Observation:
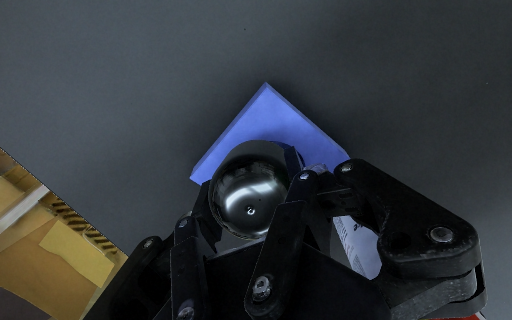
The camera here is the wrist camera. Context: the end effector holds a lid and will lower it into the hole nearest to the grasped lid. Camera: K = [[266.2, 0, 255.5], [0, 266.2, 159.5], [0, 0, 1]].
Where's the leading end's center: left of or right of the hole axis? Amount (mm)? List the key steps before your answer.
Leading end at (258, 176), hole at (269, 174)
Gap along the axis ≈ 11.4 mm
Pushed straight in, it lands at (257, 168)
Its miss has a component of 11.4 px left
Scale that way ≈ 1.34 px/mm
Offset = 11.4 / 1.34 = 8.5 mm
=> 8.5 mm left

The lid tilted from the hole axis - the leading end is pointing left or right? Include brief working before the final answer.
Leading end at (258, 176)
50 mm back along its center line: (250, 207)
If it were straight, that would be at (260, 225)
The difference has a component of 8.0 px left
At about 1.89 px/mm, that's 8.0 / 1.89 = 4.2 mm
Its tail end leans asin(4.2 / 50) = 5° that way, so its leading end points right
=> right

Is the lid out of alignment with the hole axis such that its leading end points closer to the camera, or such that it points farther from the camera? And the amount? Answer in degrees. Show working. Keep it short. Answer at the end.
If it were straight, the lid would be seen about 32° from end-on
It's seen about 20° from end-on
Its tail end leans 32 - 20 = 12° closer to the camera, so its leading end points farther from the camera
=> 12° farther

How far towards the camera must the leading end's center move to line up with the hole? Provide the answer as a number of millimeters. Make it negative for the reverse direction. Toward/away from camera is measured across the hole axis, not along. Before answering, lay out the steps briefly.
Leading end at (258, 176), hole at (269, 174)
Gap along the axis ≈ 11.4 mm
Pushed straight in, it lands at (257, 168)
Its miss has a component of 6.7 px closer to the camera
Scale that way ≈ 1.16 px/mm
Offset = 6.7 / 1.16 = 5.8 mm
=> -5.8
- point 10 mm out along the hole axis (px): (270, 181)
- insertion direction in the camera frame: [-0.02, -0.47, 0.88]
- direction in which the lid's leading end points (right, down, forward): [0.09, -0.27, 0.96]
